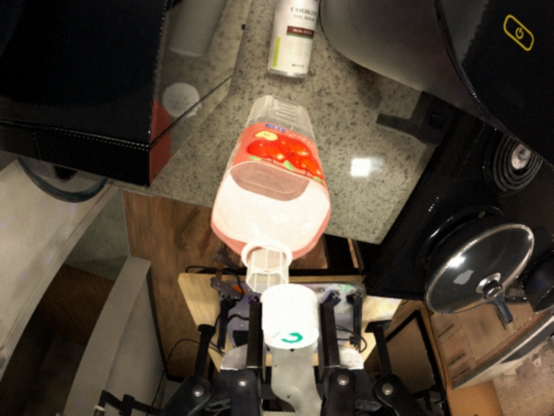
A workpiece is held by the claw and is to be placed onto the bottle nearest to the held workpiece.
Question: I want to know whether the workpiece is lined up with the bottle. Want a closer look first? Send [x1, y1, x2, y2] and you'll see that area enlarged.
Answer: [220, 210, 350, 340]
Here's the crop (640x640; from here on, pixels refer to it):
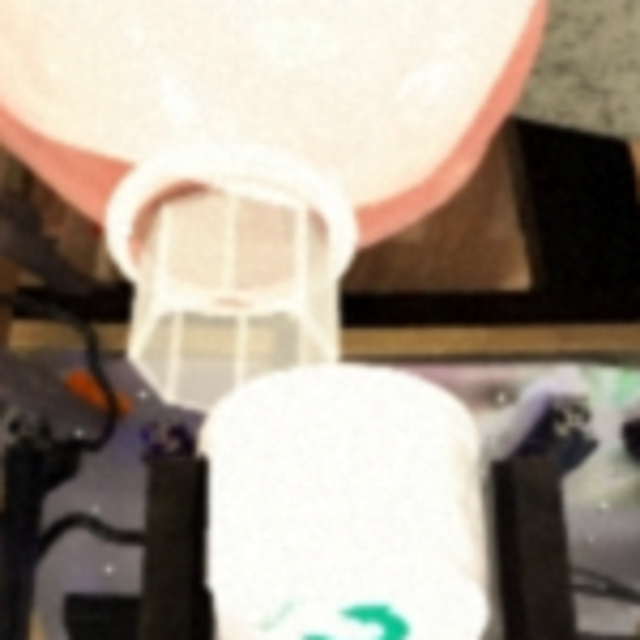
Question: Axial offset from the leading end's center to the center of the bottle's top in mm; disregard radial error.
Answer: 14 mm
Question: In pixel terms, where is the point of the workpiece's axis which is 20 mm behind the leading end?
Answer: [340, 603]
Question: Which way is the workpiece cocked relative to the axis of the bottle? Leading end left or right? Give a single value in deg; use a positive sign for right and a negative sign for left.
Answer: 0.2
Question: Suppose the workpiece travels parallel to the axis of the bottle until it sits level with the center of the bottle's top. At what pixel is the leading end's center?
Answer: [337, 348]
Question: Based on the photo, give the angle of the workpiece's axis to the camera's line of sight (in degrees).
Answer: 54.4°
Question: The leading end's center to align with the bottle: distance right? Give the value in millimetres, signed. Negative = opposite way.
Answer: -12
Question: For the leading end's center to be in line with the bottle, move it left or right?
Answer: left
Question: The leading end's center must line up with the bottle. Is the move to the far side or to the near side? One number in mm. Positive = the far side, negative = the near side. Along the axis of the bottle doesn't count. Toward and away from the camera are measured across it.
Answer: 2
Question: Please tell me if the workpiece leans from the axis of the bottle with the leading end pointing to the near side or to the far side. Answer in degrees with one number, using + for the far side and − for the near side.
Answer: 0.7
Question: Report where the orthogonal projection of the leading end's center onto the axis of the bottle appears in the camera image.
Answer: [228, 457]
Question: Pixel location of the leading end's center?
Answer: [338, 447]
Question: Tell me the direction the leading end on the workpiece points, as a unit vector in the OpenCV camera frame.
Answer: [0.02, -0.57, 0.82]
